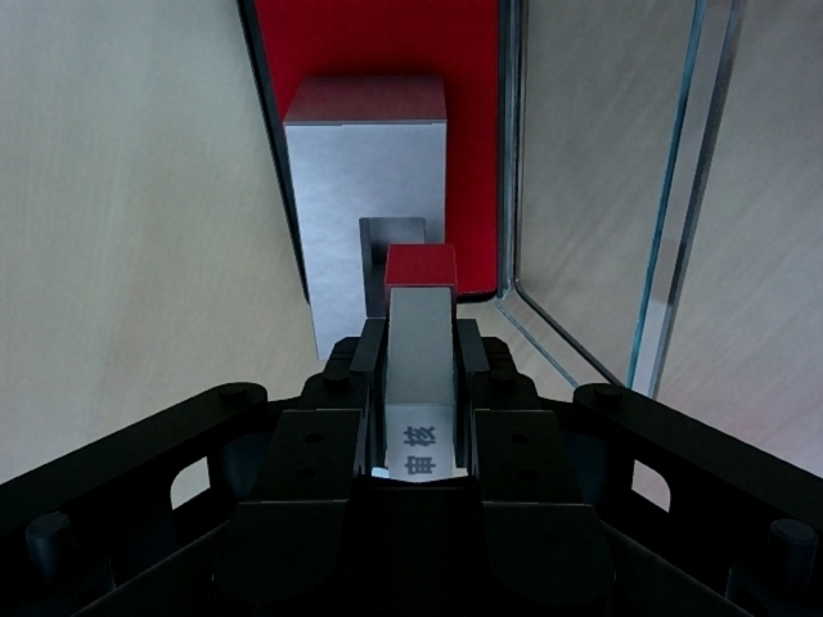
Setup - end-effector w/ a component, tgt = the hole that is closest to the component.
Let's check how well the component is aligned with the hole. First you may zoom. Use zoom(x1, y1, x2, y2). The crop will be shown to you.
zoom(200, 70, 690, 560)
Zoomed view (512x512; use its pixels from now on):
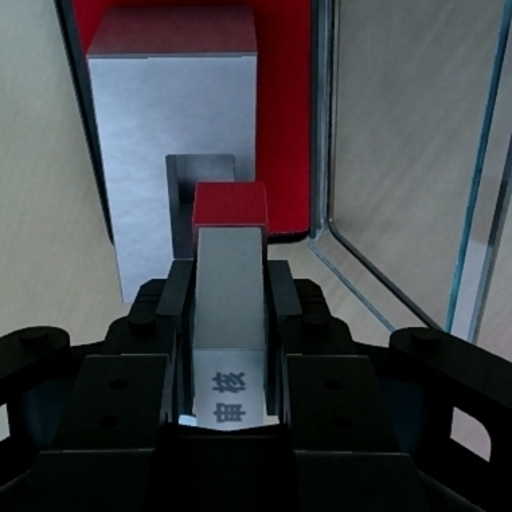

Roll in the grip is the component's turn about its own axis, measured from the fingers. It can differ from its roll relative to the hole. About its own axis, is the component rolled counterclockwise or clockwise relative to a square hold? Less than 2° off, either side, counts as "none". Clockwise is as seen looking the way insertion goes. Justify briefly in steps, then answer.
Across its leading end, its midline runs from (198, 239) to (263, 239)
Square in the fingers, that would run from (198, 239) to (263, 239)
So it's rolled about 0°
Answer: none

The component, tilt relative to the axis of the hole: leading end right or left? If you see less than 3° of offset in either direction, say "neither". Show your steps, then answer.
Leading end at (230, 239)
50 mm back along its center line: (229, 363)
If it were straight, that would be at (232, 374)
The difference has a component of 3.1 px left
At about 4.55 px/mm, that's 3.1 / 4.55 = 0.7 mm
Its back end leans asin(0.7 / 50) = 1° that way, so its leading end points right
Answer: neither

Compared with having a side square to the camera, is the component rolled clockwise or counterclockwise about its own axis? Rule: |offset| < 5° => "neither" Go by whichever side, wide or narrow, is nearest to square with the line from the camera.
neither

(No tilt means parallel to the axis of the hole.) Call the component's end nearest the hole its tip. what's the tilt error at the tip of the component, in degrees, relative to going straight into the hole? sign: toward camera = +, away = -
-4°

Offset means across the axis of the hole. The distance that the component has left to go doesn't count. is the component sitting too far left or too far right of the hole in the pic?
too far right

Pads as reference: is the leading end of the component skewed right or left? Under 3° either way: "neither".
neither
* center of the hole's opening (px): (202, 209)
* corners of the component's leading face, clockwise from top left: (196, 181), (264, 181), (262, 291), (200, 291)
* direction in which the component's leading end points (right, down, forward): [0.02, -0.55, 0.83]
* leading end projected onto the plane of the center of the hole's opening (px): (230, 210)
